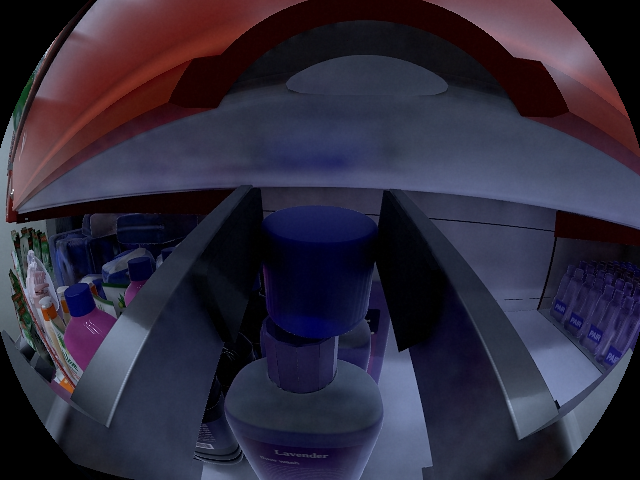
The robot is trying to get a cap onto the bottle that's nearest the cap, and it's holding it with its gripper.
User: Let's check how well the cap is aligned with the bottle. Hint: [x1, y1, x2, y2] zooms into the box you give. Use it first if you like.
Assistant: [190, 140, 410, 360]
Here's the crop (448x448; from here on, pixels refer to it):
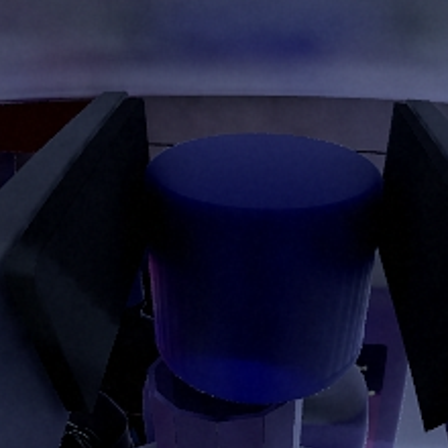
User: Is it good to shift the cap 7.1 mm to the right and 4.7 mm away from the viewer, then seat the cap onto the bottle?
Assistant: No. That move goes the wrong way. Tilt the cap's top 11 degrees away from the viewer, pivoting on its lower end. Move the cap 7.1 mm to the left and 4.7 mm away from the viewer. Then slide it straight on.
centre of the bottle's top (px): (224, 373)
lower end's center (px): (259, 328)
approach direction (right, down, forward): [-0.01, 0.98, 0.22]
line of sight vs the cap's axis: 51 degrees
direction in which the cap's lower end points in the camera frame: [-0.03, 0.92, 0.40]
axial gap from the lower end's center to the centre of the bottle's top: 13.4 mm
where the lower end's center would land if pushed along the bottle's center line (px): (258, 385)
